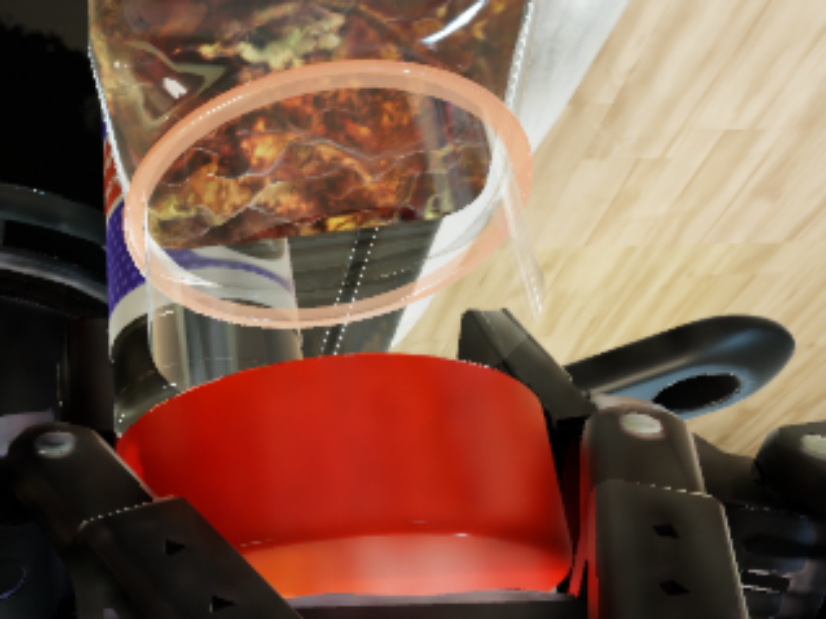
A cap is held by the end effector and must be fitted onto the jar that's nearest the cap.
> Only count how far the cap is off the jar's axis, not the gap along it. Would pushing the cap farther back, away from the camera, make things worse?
Yes

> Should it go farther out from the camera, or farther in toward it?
Farther in toward the camera, 10.1 mm.

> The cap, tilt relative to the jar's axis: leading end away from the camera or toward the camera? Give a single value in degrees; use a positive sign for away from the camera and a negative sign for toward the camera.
-3

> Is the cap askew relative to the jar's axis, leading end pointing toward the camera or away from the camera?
toward
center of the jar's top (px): (324, 222)
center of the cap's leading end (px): (322, 450)
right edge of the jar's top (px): (536, 185)
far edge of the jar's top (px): (338, 327)
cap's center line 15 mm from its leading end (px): (336, 559)
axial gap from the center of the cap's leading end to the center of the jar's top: 29.6 mm
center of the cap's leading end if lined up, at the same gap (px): (355, 411)
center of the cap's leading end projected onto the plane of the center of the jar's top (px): (296, 269)
